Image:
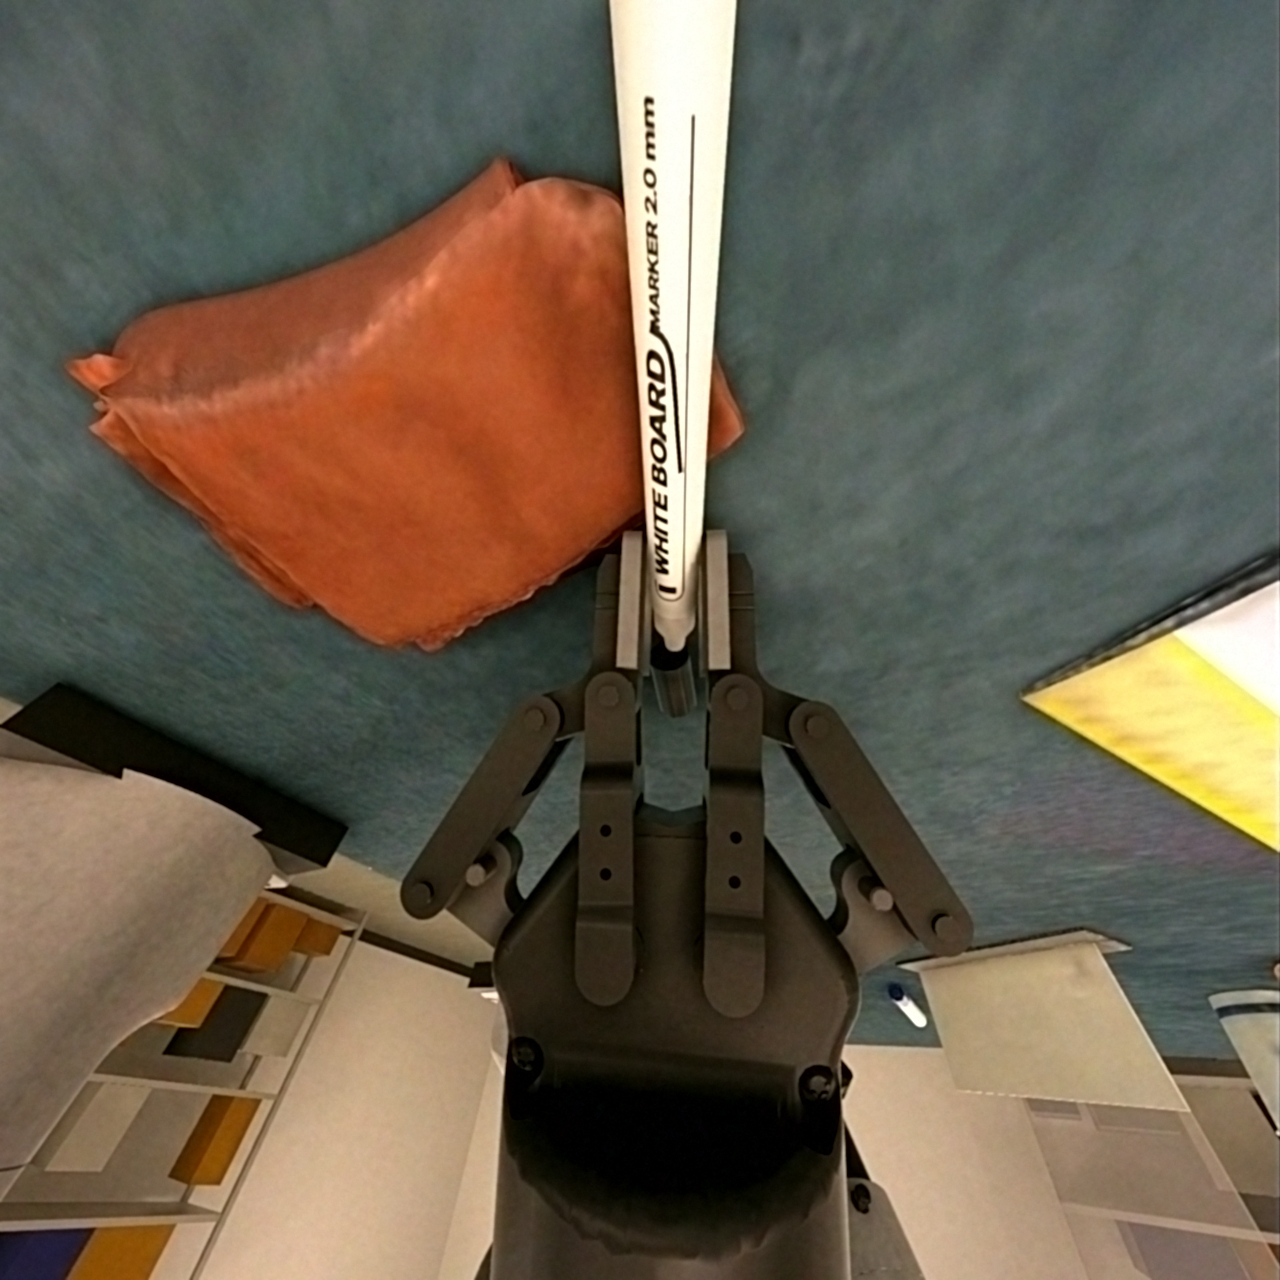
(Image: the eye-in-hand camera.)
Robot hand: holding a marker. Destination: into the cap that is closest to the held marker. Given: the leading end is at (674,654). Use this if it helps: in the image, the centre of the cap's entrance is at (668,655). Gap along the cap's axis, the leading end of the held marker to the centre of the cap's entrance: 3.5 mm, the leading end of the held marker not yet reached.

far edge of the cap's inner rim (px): (666,641)
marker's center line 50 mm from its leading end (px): (674,539)
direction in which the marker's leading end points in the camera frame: [0.06, 0.64, 0.77]
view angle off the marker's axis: 38 degrees
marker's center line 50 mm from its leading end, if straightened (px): (654,538)
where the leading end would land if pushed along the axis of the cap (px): (675,660)
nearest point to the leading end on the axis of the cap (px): (667,649)
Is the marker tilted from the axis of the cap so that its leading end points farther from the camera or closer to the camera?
farther
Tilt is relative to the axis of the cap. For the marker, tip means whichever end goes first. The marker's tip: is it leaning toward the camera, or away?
away
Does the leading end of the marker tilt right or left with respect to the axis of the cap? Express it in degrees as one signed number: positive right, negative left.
-6
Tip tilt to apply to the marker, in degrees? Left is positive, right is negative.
-6°
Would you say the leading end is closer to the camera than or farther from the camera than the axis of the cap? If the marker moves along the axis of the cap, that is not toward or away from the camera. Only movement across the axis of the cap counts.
closer
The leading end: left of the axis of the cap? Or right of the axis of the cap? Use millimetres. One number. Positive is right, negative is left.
2
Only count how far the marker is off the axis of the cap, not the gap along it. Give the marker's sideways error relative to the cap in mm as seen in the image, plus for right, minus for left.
+2 mm
